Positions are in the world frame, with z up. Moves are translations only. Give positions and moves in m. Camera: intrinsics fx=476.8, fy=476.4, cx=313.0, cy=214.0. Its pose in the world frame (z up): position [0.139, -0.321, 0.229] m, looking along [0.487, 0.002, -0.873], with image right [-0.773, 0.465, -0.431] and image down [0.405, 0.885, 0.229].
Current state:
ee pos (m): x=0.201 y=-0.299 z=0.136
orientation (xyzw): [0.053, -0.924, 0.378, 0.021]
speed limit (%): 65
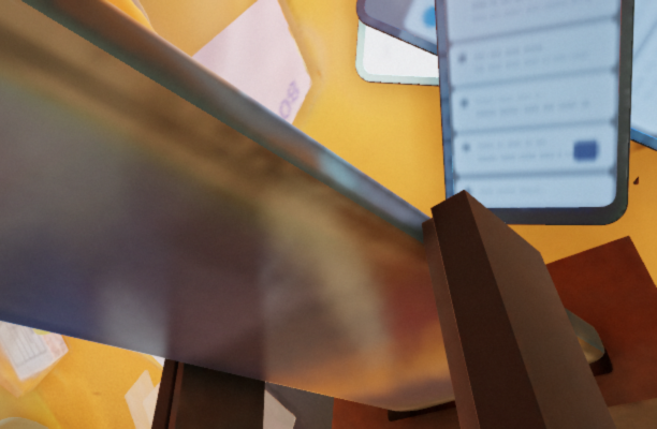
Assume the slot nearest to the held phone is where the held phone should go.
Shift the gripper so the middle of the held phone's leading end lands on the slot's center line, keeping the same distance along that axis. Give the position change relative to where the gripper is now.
x=0.005 y=-0.001 z=-0.002
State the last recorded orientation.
[0.053, -0.924, 0.378, 0.021]
